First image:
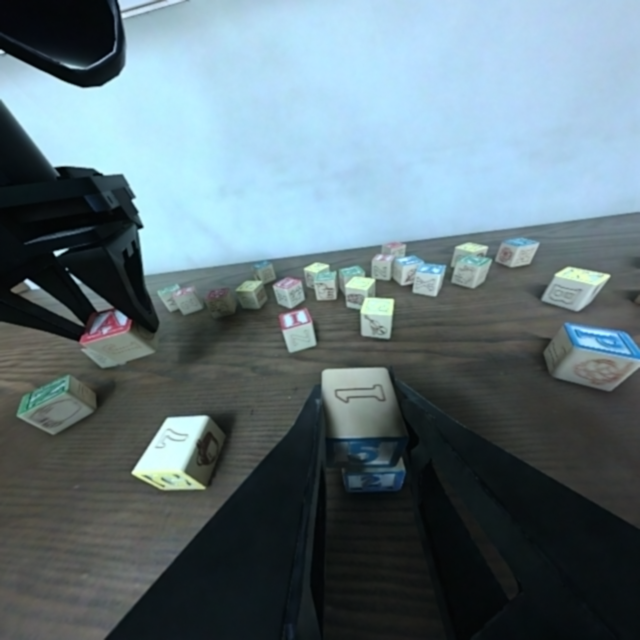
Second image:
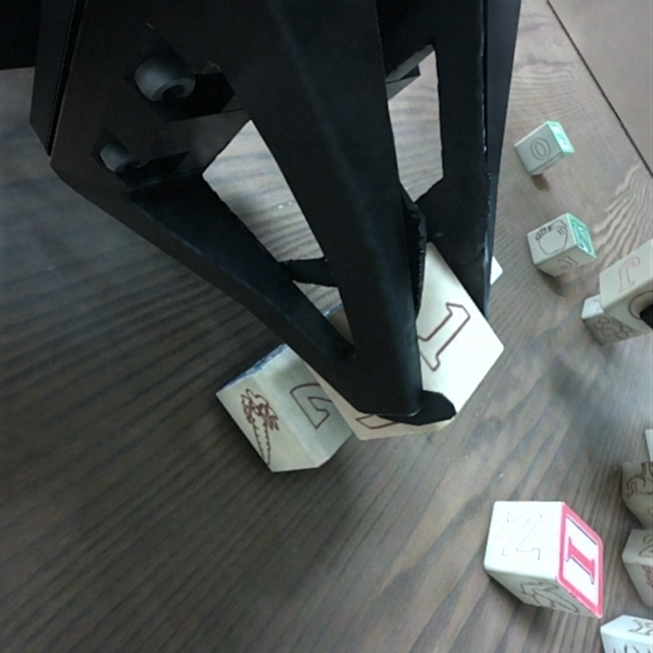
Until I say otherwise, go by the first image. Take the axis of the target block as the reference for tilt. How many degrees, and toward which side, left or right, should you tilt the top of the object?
4 degrees, left

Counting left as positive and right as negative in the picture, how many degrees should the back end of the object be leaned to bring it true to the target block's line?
4°

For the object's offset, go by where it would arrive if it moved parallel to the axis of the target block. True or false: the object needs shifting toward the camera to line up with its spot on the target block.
False

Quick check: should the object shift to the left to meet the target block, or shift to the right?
It should shift to the right.

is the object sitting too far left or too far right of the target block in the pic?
too far left
